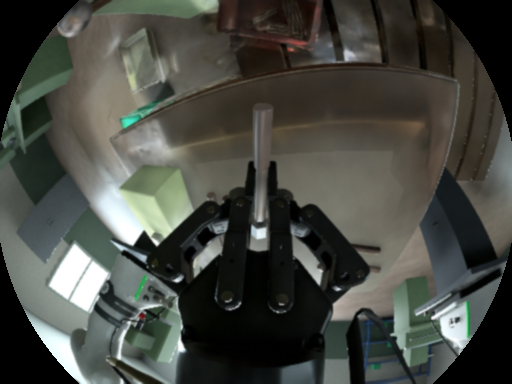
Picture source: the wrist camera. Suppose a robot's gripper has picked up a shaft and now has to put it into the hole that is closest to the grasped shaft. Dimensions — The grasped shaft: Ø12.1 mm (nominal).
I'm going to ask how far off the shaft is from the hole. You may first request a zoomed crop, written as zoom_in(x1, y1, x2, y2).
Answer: zoom_in(200, 160, 300, 260)
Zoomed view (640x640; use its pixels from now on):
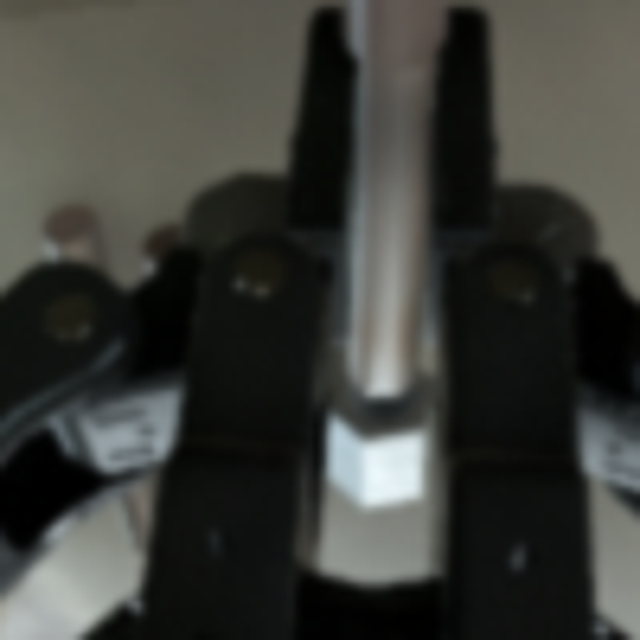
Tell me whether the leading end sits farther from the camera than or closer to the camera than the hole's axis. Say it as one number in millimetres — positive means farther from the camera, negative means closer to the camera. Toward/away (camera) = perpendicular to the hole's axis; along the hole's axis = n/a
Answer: -4
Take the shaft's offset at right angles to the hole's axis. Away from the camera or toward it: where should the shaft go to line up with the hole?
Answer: Away from it
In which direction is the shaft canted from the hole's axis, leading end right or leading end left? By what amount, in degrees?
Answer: left, 1 degree
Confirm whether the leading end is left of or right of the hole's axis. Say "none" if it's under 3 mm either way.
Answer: none
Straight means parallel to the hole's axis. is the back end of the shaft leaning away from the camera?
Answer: no
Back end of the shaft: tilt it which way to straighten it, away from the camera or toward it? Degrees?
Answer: Away from the camera, 8°
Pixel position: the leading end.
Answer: [383, 369]
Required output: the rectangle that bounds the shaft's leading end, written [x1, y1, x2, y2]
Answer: [348, 339, 418, 399]
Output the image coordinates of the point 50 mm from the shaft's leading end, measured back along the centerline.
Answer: [390, 177]
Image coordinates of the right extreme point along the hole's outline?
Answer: [417, 394]
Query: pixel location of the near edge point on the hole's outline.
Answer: [381, 422]
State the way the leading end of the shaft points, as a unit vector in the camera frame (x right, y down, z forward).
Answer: [0.00, 0.64, 0.77]
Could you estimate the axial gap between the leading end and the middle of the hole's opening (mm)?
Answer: 11 mm
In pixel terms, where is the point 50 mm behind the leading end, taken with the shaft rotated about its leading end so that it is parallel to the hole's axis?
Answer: [387, 142]
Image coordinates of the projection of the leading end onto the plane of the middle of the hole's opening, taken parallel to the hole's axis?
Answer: [382, 410]
